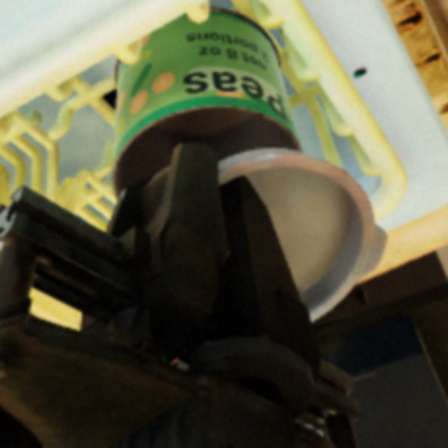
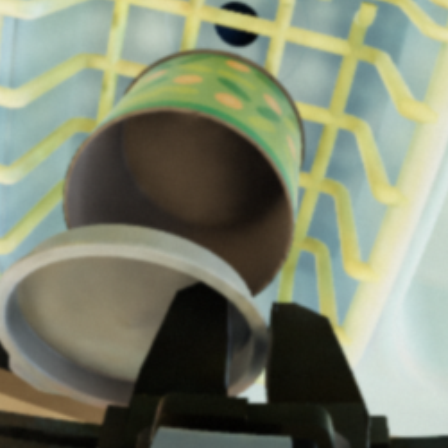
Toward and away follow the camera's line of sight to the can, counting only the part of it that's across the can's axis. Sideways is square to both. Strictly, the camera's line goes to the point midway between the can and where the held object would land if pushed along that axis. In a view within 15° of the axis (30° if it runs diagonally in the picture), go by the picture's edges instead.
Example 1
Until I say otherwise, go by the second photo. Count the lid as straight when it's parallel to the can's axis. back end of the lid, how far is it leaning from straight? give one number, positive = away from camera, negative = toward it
+11°
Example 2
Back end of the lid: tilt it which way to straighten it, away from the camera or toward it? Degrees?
Toward the camera, 11°
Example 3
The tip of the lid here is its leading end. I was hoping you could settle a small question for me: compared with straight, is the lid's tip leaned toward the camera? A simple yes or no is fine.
Yes
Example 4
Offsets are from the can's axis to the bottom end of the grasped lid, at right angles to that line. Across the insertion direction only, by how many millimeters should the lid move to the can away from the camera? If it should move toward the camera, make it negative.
-13 mm
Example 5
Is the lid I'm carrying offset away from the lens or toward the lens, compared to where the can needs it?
It's offset away from the lens.
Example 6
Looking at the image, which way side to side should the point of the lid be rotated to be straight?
Right
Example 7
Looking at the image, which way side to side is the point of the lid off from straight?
Left
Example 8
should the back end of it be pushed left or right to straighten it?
left
